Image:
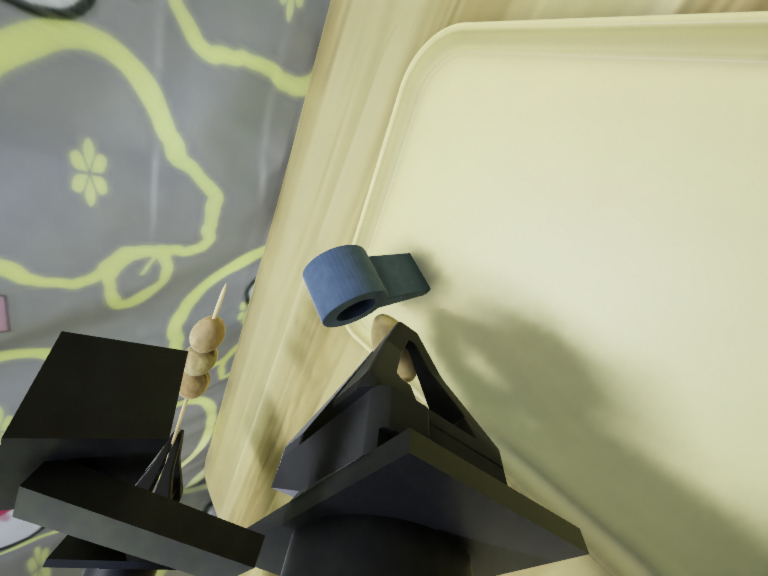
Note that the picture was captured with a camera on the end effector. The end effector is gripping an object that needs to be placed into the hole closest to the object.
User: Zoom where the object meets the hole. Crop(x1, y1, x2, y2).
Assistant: crop(330, 270, 470, 410)
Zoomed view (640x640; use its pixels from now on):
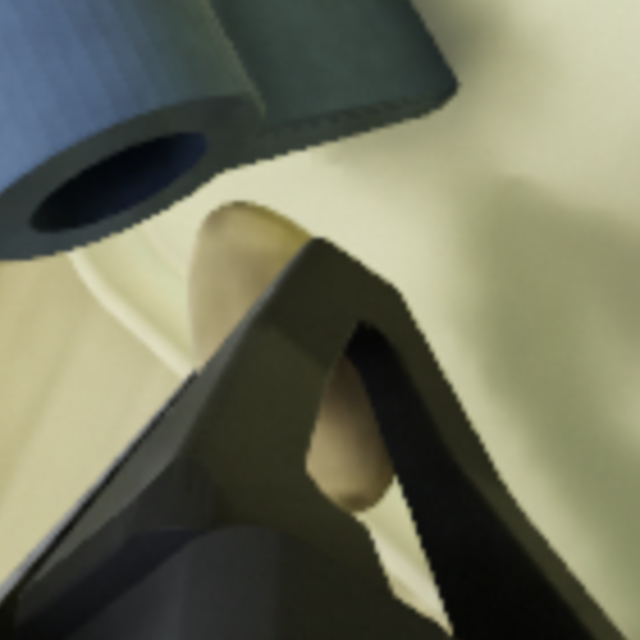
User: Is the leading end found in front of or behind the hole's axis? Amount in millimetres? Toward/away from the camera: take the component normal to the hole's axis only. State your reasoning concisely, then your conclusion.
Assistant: Leading end at x=220, y=206, hole at x=119, y=183
Gap along the axis ≈ 6.3 mm
Pushed straight in, it lands at x=199, y=165
Its miss has a component of 18.9 px away from the viewer
Scale that way ≈ 2.35 px/mm
Offset = 18.9 / 2.35 = 8.0 mm
Final answer: 8.0 mm behind
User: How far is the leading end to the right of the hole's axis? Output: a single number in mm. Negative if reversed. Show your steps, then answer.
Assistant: Leading end at x=220, y=206, hole at x=119, y=183
Gap along the axis ≈ 6.3 mm
Pushed straight in, it lands at x=199, y=165
Its miss has a component of 80.1 px to the right
Scale that way ≈ 7.73 px/mm
Offset = 80.1 / 7.73 = 10.4 mm
Final answer: 10.4
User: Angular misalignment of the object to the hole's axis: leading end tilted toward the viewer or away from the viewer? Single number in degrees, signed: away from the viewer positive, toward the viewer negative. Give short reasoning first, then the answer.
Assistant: If it were straight, the object would be seen about 74° from end-on
It's seen about 76° from end-on
Its tail end leans 76 - 74 = 2° away from the viewer, so its leading end points toward the viewer
Final answer: -2
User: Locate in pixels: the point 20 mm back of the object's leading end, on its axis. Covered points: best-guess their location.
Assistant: x=288, y=344
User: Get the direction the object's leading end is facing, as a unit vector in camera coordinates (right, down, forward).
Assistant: [-0.44, -0.85, 0.31]
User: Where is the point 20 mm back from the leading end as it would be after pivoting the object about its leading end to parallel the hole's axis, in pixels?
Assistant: x=288, y=343
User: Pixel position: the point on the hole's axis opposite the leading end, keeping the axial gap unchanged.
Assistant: x=140, y=226
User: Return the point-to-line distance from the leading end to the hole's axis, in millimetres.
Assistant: 13.1
